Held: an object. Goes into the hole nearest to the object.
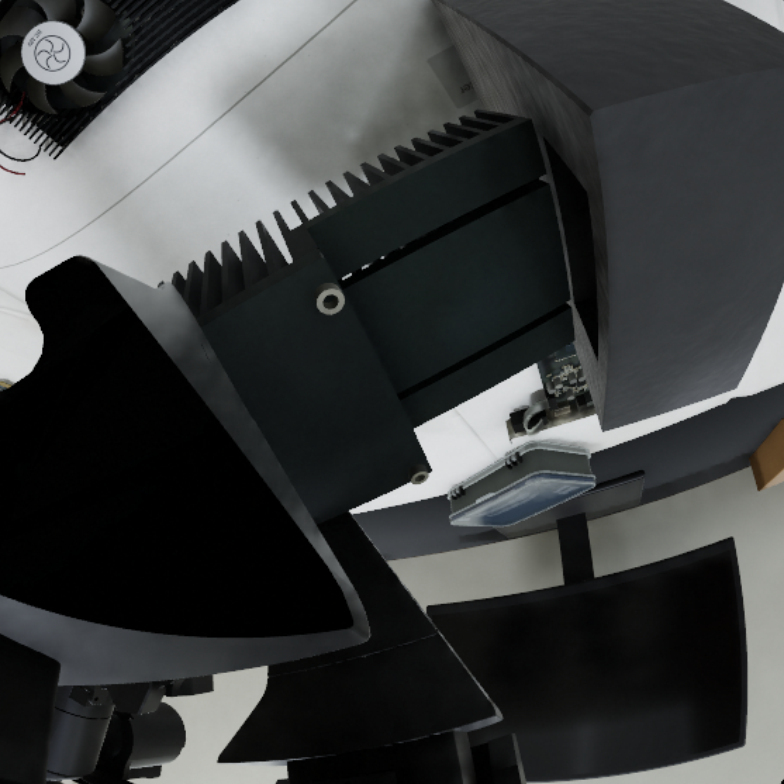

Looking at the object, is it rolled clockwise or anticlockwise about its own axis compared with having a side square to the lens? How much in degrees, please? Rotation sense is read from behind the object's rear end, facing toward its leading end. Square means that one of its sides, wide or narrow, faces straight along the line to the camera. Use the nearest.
clockwise, 33°
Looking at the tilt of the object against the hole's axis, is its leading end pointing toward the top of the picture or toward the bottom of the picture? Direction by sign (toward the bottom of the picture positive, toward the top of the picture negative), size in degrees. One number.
-8
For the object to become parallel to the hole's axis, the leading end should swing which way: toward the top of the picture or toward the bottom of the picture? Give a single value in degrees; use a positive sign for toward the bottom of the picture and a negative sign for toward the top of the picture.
8
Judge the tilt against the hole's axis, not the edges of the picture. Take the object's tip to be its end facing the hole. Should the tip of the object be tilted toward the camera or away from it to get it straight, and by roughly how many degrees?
Toward the camera, 18°
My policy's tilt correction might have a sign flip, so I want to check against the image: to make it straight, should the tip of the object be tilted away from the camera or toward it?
The tip should be tilted toward the camera.
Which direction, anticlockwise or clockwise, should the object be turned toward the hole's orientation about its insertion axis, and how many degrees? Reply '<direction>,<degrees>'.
clockwise,13
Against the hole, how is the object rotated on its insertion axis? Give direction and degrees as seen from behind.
Anticlockwise 13°
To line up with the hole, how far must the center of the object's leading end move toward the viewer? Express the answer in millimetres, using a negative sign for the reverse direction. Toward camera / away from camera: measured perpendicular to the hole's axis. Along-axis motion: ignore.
-0.4
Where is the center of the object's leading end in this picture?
(536,228)
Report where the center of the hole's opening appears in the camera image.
(580,261)
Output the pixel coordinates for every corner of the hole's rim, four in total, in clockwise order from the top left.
(542,135), (587,192), (597,362), (573,303)
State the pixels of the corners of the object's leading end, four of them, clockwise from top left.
(478,109), (531,118), (575,340), (533,302)
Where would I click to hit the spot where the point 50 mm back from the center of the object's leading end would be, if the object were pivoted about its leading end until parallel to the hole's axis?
(348,296)
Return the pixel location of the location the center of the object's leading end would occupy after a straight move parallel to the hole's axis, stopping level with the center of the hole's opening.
(565,218)
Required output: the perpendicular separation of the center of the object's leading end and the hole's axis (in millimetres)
10.4 mm
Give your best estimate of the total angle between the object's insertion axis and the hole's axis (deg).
20°
